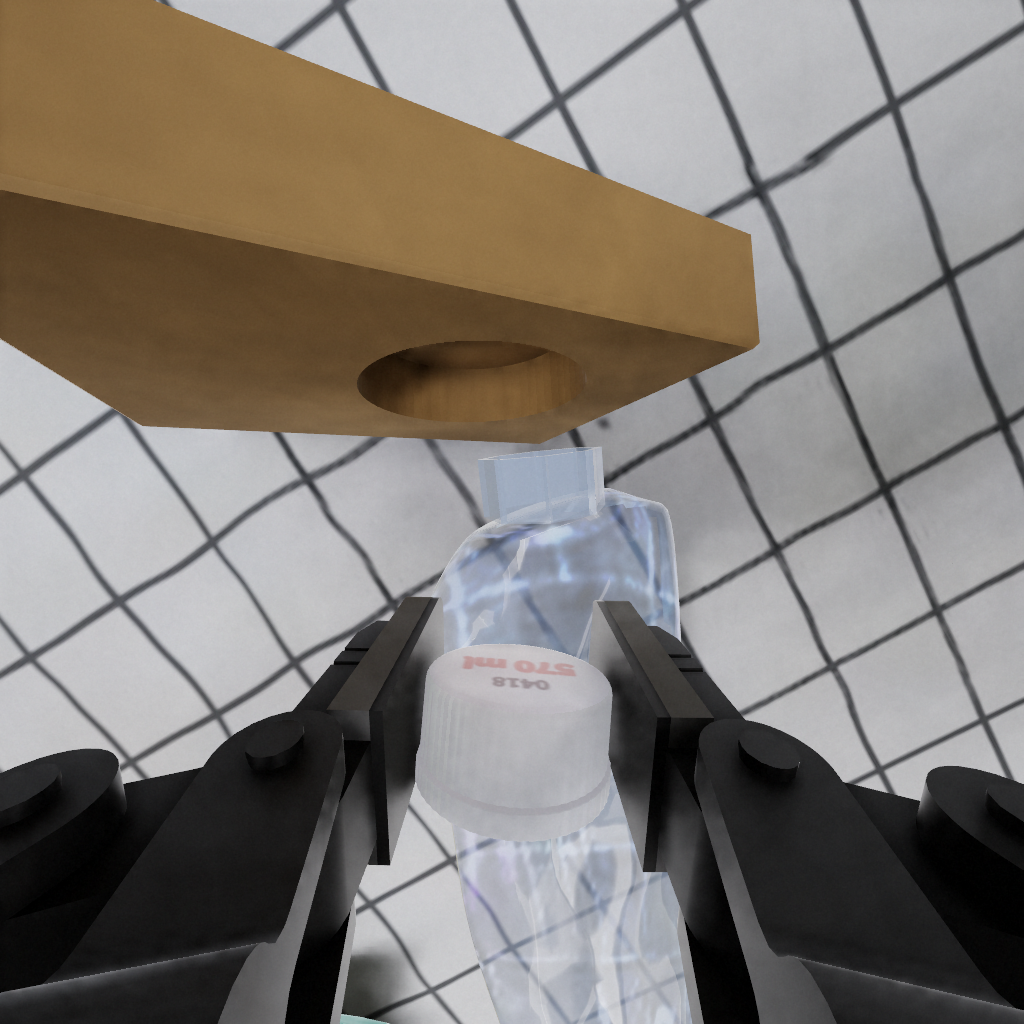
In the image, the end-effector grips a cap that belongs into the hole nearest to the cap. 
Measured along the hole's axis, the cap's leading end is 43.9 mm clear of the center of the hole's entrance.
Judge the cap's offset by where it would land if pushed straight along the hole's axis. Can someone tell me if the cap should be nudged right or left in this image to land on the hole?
It should be nudged left.

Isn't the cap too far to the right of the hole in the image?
Yes

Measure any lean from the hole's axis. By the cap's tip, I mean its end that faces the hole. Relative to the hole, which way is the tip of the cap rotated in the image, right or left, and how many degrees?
Right, 8 degrees

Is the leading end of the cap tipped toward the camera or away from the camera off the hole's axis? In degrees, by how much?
toward, 1°

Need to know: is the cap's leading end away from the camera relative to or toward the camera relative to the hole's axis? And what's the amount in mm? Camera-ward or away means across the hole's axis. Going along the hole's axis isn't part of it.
away, 11.7 mm

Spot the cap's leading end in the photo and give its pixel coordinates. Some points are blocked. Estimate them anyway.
(519, 669)

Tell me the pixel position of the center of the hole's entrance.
(474, 392)

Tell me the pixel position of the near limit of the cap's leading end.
(525, 711)

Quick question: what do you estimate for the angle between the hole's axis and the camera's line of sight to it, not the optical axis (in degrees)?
71°

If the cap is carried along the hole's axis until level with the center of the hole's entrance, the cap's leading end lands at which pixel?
(505, 414)
